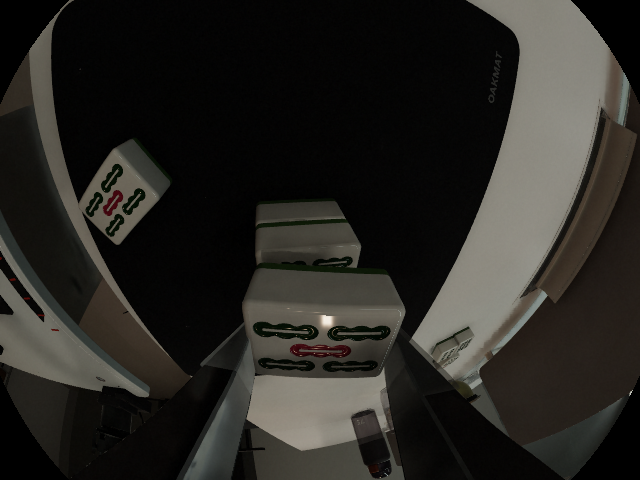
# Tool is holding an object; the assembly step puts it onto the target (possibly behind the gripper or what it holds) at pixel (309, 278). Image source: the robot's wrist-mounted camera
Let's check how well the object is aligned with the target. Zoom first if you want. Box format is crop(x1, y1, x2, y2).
crop(180, 160, 430, 410)
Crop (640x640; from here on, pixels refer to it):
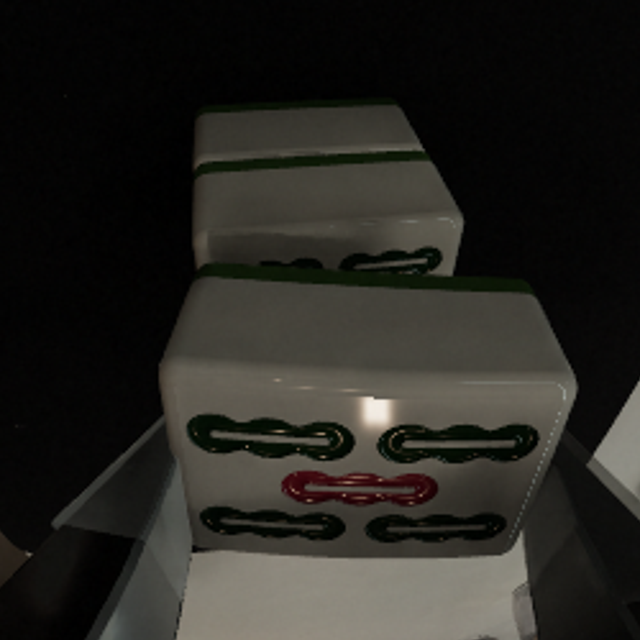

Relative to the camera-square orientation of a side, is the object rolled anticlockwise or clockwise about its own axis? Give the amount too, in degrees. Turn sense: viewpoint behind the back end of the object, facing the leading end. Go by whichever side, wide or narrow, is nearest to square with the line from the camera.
clockwise, 6°

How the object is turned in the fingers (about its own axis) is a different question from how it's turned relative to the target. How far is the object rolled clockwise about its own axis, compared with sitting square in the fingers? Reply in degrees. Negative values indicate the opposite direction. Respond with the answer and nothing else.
0

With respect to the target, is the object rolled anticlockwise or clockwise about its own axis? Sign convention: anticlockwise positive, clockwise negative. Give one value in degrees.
-1

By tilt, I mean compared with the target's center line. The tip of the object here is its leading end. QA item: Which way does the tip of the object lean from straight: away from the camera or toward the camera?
The tip leans 14° away from the camera.

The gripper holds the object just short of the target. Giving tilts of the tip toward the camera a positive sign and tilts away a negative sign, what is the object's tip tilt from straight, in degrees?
-14°

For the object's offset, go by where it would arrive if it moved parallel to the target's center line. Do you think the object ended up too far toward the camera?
Yes

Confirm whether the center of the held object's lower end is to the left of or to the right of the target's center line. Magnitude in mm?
right, 1.2 mm

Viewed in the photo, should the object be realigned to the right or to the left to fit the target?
Left

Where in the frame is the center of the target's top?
(332, 302)

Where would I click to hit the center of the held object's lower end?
(358, 369)

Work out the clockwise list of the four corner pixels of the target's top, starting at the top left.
(195, 235), (471, 218), (436, 350), (211, 372)

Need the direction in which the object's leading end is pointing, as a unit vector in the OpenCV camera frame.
[-0.02, -0.41, 0.91]

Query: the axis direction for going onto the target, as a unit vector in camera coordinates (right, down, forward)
[-0.21, -0.59, 0.78]

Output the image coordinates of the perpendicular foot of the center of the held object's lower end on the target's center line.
(356, 395)
